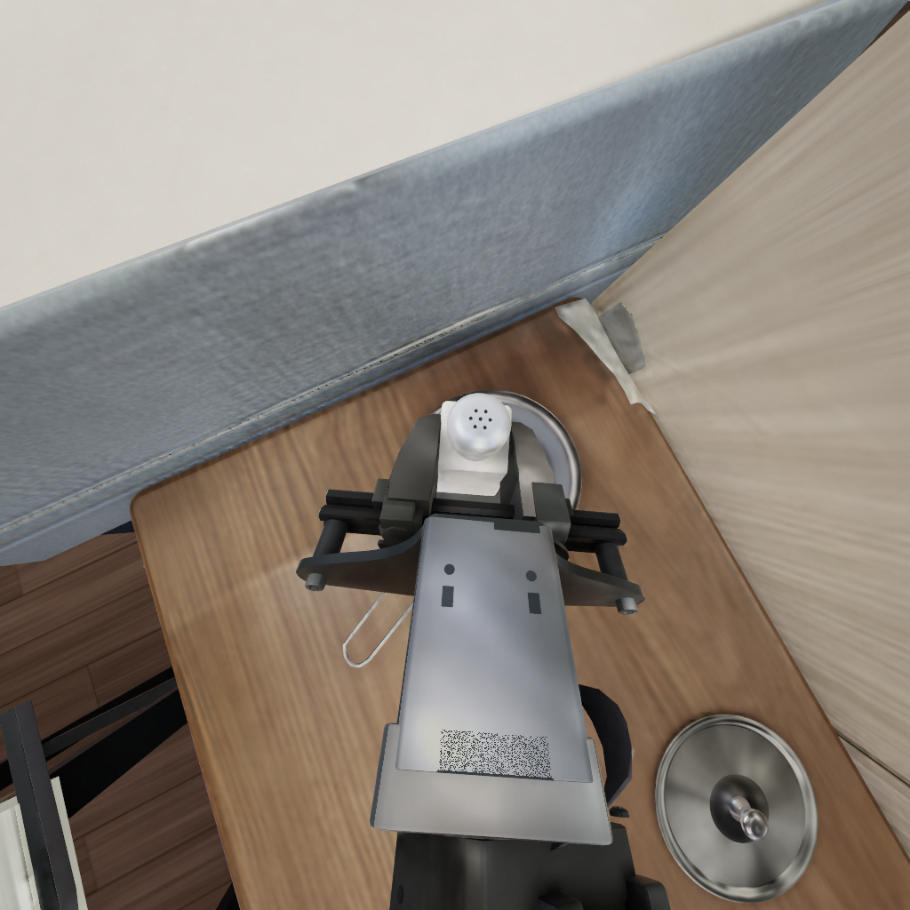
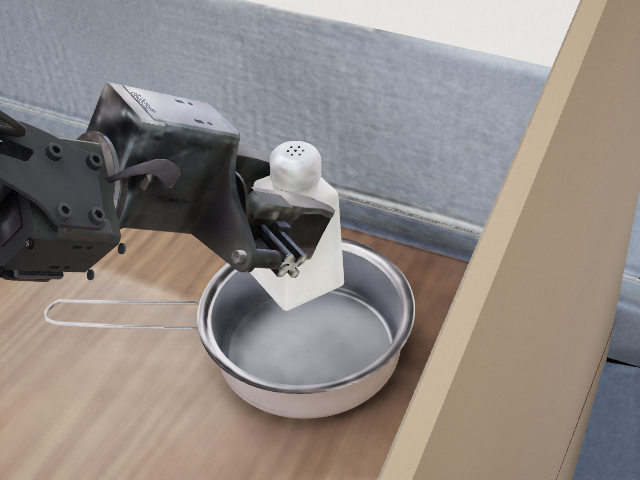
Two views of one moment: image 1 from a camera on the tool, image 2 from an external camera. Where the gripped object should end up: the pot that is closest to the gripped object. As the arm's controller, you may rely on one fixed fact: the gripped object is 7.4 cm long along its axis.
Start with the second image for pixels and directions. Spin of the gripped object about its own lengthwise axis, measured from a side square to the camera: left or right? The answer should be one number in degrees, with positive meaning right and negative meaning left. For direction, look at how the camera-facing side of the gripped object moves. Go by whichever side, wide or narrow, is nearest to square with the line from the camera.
32

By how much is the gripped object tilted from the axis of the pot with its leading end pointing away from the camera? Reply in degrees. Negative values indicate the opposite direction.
-1

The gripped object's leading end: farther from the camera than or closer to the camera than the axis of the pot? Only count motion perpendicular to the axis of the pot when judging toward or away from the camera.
Farther

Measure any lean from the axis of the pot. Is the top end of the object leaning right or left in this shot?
Right.
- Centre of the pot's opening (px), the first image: (492, 474)
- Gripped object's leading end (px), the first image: (466, 463)
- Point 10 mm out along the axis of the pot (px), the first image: (494, 473)
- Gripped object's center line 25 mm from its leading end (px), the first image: (469, 453)
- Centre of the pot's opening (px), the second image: (305, 306)
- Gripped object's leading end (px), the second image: (296, 278)
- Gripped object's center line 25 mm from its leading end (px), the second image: (295, 238)
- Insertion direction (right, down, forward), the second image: [0.05, 0.74, 0.67]
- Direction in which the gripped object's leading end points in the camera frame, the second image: [-0.01, 0.76, 0.65]
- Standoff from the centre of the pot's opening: 3.7 mm
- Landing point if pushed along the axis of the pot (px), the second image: (296, 284)
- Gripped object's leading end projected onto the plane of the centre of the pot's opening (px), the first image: (466, 464)
